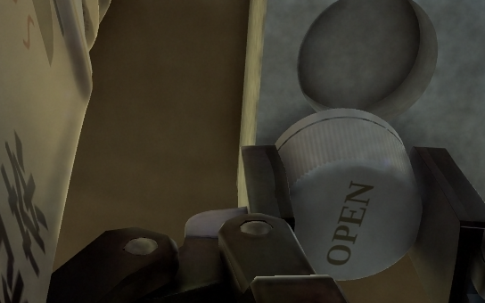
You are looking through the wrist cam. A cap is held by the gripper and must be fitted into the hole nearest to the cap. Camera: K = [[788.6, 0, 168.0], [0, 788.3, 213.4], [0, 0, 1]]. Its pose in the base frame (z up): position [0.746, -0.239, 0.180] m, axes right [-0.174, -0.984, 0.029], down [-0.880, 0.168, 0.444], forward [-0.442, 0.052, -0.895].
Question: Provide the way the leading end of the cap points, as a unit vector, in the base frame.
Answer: [0.11, -0.09, -0.99]

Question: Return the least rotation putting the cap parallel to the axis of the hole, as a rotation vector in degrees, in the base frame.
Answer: [5, 6, 0]

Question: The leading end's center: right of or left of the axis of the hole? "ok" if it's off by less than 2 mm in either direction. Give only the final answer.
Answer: Left

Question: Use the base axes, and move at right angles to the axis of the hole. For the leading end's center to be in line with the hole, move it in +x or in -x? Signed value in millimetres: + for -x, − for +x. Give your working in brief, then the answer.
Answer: Move right ≈ 8.4 mm, along [-0.17, -0.98, 0.00]
Move down in the image ≈ -21.2 mm, along [-0.98, 0.17, 0.00]
x: 8.4 × -0.17 + -21.2 × -0.98 = 19.3 mm
Final answer: -19.3

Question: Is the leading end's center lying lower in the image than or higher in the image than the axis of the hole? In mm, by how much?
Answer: 21.2 mm lower

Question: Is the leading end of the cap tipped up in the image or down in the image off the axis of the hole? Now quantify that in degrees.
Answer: 7 degrees up

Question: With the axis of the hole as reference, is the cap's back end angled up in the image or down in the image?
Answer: Down

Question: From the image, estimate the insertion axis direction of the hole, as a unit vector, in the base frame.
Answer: [0.00, 0.00, -1.00]

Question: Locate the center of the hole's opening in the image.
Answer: (367, 61)

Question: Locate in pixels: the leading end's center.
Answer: (335, 171)

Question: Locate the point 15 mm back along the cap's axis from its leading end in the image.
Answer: (345, 207)

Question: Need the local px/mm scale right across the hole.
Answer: 4.4

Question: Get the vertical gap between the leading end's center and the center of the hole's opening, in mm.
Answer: 13.7

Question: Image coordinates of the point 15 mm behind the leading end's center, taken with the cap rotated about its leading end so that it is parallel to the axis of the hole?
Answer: (351, 200)

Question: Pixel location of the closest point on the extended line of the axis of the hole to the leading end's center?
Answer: (383, 78)

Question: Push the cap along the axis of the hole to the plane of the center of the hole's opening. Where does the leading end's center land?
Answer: (322, 148)
